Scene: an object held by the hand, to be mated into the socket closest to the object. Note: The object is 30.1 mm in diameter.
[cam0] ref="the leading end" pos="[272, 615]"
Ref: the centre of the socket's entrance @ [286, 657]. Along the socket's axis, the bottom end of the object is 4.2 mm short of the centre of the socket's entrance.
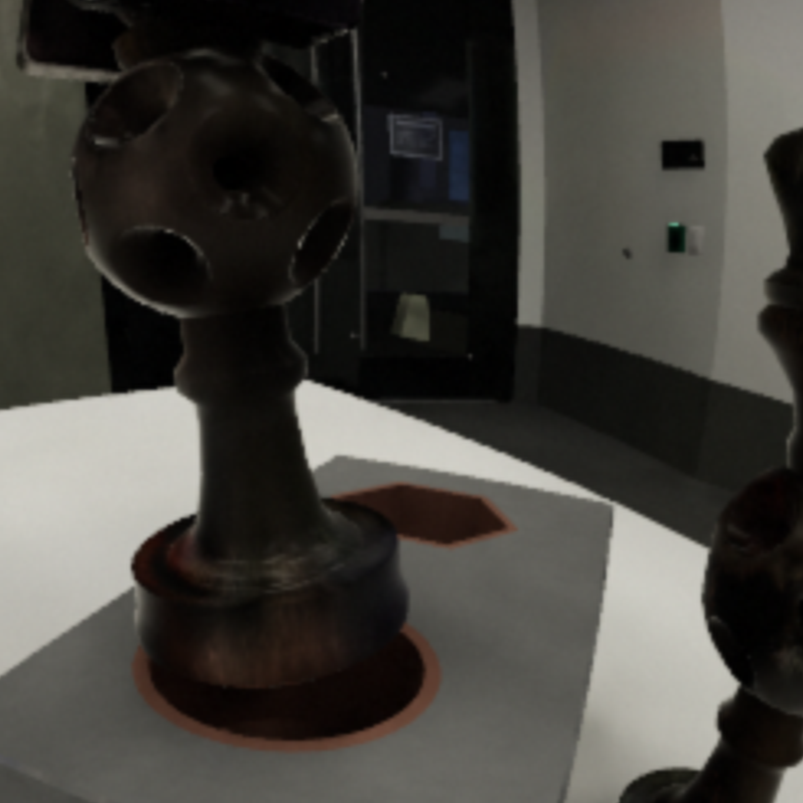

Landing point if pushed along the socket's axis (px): [272, 649]
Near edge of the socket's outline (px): [286, 740]

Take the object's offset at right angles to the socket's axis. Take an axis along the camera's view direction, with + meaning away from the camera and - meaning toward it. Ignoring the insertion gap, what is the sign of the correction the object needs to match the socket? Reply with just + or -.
-

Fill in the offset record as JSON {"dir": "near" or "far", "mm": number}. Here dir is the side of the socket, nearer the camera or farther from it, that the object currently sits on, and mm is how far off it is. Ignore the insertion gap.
{"dir": "far", "mm": 1.9}
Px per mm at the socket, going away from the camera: 4.5
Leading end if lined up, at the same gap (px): [287, 624]
